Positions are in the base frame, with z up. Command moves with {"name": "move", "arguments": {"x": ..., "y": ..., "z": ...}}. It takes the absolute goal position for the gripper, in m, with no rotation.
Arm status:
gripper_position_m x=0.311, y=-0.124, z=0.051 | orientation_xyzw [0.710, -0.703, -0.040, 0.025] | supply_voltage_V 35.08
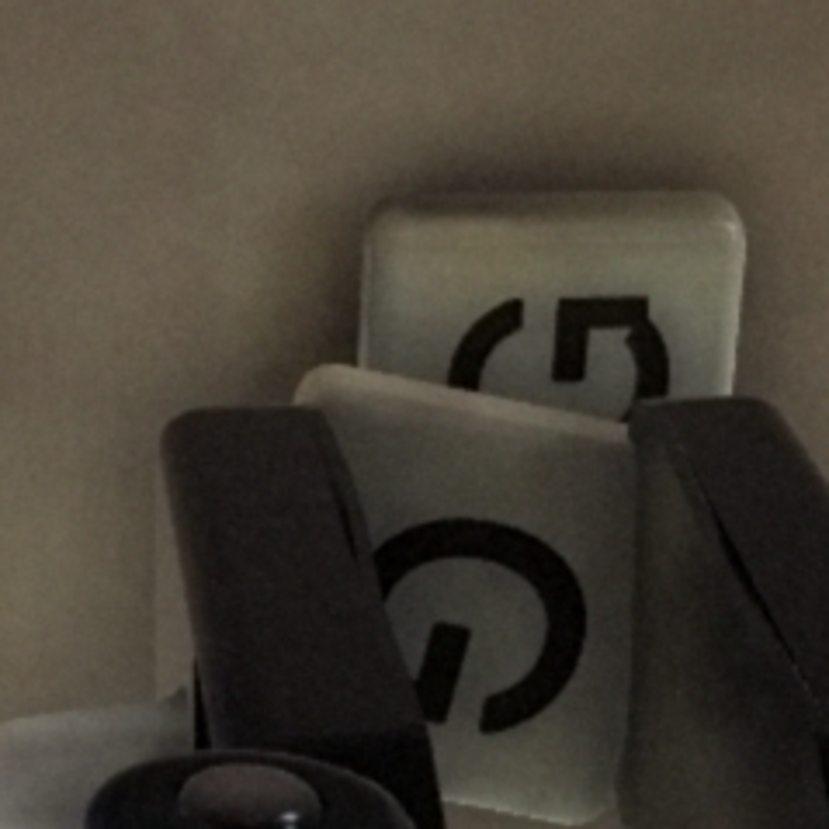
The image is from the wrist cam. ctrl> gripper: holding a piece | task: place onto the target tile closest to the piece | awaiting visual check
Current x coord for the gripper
0.311
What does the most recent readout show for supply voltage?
35.08 V
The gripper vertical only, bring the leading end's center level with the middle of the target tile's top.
{"name": "move", "arguments": {"x": 0.311, "y": -0.124, "z": 0.036}}
